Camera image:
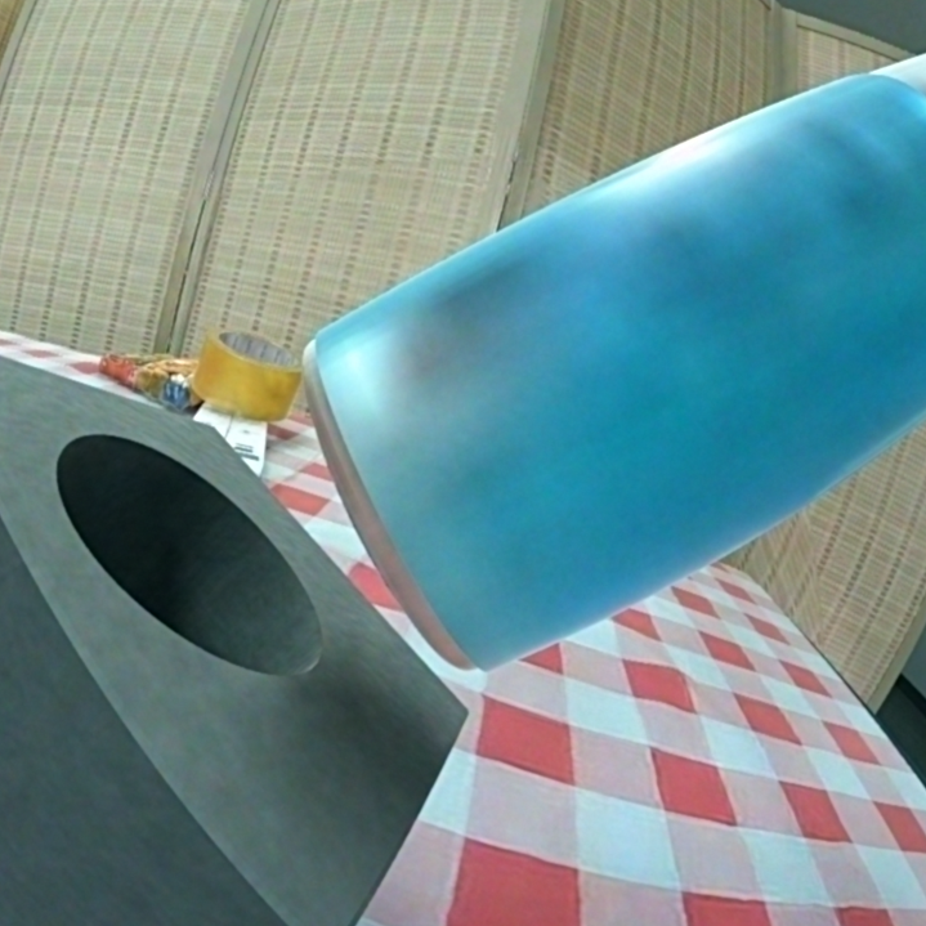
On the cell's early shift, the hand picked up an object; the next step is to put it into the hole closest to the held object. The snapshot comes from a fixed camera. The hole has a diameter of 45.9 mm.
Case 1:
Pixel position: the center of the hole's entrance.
(200, 542)
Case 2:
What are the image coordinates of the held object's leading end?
(387, 508)
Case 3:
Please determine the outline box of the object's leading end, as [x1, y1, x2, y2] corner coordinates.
[291, 353, 462, 673]
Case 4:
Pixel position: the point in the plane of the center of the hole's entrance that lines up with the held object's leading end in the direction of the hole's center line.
(269, 627)
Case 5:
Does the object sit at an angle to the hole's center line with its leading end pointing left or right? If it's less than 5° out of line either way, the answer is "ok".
Left
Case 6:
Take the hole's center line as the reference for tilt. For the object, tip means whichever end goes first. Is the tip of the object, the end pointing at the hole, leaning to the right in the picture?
No
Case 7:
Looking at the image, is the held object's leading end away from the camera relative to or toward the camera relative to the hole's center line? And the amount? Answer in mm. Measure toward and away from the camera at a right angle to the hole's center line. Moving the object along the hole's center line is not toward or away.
5 mm toward
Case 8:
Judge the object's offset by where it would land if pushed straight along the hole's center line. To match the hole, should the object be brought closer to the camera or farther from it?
Farther
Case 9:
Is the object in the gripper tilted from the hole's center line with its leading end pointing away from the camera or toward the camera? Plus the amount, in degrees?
6° away
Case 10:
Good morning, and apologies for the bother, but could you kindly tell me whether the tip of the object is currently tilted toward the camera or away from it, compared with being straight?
Away
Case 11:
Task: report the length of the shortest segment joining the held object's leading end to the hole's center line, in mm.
16
